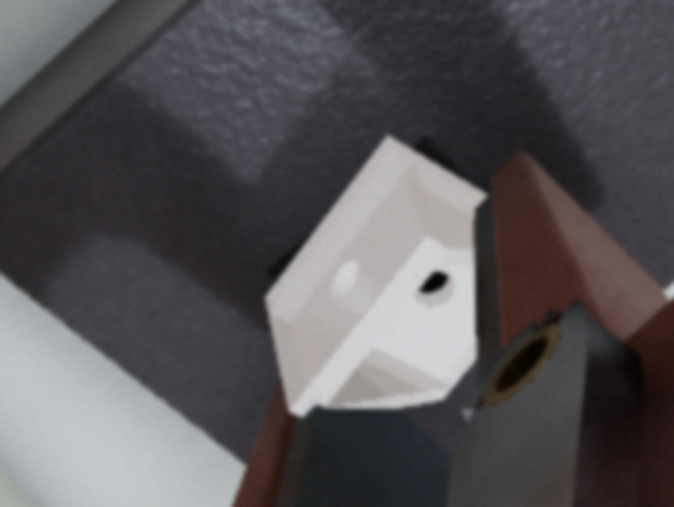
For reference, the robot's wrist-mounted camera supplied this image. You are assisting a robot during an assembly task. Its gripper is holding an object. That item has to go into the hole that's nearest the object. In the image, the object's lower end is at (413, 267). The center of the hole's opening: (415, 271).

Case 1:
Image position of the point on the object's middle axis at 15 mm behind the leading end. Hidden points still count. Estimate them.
(443, 349)
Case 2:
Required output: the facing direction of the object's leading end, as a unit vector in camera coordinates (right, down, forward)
[-0.21, -0.53, 0.82]
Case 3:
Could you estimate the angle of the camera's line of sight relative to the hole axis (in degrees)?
33°
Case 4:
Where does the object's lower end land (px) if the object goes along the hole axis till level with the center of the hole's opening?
(405, 245)
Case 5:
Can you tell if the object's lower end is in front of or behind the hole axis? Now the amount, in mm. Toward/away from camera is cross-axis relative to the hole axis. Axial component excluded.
In front, 3 mm
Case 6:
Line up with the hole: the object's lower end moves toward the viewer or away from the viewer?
Away
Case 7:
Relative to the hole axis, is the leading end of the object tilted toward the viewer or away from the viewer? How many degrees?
0°
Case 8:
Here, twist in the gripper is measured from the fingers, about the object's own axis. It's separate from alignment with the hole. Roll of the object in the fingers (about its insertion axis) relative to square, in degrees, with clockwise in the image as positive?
-9°
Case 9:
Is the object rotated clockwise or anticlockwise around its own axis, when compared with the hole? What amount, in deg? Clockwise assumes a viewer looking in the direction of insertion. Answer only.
Anticlockwise, 13°
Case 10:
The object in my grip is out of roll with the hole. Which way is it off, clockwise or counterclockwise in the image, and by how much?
Counterclockwise, by 13°.
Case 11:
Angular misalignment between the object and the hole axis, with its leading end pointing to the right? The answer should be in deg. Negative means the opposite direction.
0
